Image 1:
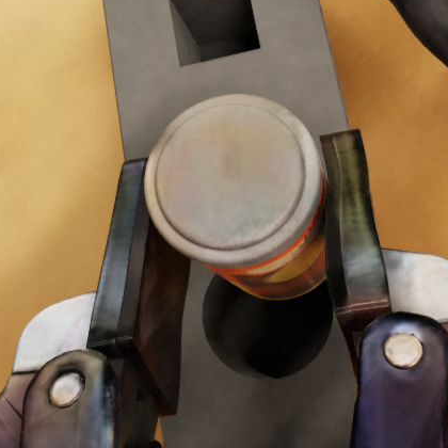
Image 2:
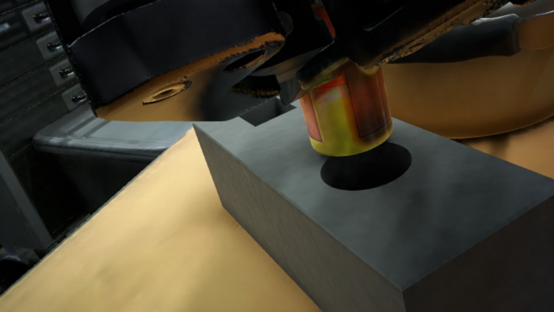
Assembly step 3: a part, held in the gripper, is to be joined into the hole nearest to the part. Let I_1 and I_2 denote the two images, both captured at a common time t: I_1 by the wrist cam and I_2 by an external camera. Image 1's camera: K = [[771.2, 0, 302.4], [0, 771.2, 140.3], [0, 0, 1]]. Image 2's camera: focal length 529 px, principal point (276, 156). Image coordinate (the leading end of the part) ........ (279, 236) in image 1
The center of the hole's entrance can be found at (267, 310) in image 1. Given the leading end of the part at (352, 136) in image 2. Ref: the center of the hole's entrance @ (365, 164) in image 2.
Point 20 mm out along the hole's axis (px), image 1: (250, 301)
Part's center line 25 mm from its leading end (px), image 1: (258, 210)
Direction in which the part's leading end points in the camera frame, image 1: [0.12, 0.31, 0.94]
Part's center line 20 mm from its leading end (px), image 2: (338, 79)
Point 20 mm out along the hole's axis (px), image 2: (352, 105)
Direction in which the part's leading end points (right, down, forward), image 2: [0.27, 0.86, 0.44]
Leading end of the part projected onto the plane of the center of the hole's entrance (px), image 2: (353, 143)
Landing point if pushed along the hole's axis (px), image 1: (281, 238)

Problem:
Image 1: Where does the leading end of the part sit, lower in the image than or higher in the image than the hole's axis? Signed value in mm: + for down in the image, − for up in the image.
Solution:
-15

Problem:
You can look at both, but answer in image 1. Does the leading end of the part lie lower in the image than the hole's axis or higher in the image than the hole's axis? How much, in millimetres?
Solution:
Higher, 15 mm

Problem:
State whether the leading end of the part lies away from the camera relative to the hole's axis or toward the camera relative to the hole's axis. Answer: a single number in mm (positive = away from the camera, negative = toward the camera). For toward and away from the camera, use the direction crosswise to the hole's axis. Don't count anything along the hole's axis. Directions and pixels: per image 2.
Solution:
15

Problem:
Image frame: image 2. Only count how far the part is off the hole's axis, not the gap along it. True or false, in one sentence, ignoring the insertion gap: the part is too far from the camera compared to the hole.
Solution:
True, it is too far from the camera.
